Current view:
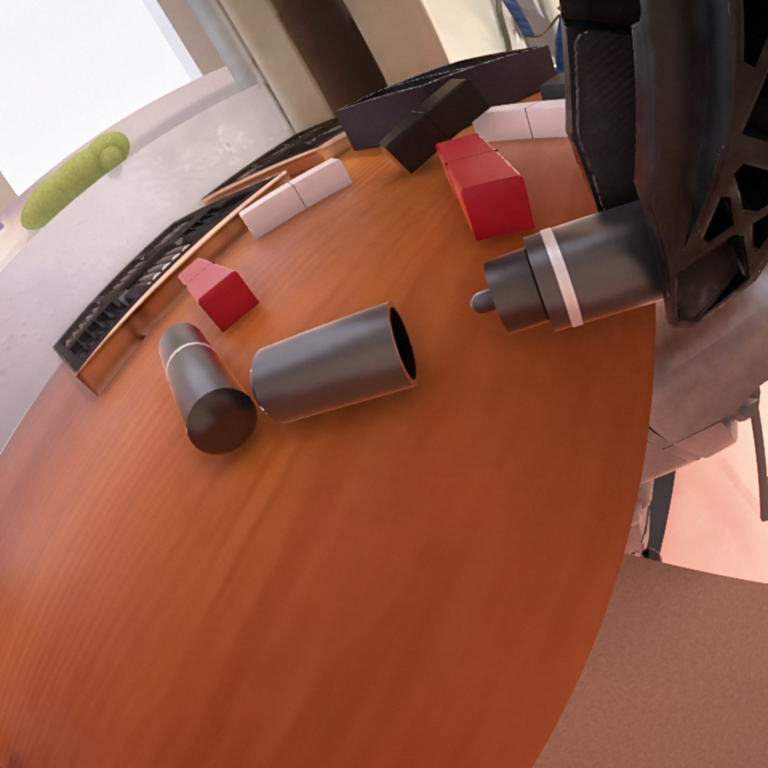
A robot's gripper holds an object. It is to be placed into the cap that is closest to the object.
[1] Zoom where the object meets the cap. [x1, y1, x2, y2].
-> [310, 120, 690, 500]
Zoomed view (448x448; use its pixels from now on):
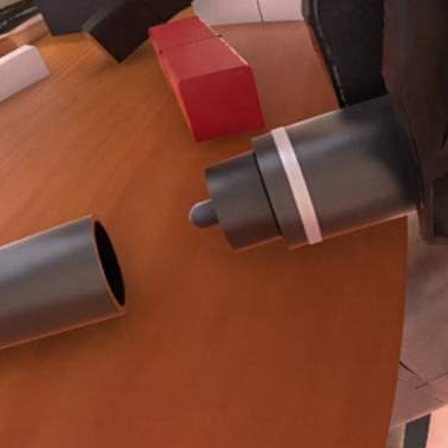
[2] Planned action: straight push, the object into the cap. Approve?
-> Not yet. Tilt the object's rear end 14 degrees farther from the camera, pivoting on its leading end. Move the object 3 mm down in the image and 2 mm farther from the camera. Then push it straight in.
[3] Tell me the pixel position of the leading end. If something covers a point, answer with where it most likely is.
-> (190, 220)
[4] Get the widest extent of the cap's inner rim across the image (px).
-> 90 px
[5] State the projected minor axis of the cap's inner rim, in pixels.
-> 18 px
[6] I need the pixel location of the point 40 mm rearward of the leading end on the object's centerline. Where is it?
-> (390, 156)
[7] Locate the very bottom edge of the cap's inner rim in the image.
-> (123, 306)
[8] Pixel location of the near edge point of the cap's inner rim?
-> (101, 267)
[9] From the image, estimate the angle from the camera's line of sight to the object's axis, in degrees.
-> 76 degrees
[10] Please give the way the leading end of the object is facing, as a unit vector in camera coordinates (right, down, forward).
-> [-0.83, 0.24, 0.50]
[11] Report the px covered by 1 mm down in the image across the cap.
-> 5.0
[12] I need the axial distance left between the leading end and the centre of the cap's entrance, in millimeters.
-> 18 mm
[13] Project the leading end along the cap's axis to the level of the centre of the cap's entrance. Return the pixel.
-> (103, 247)
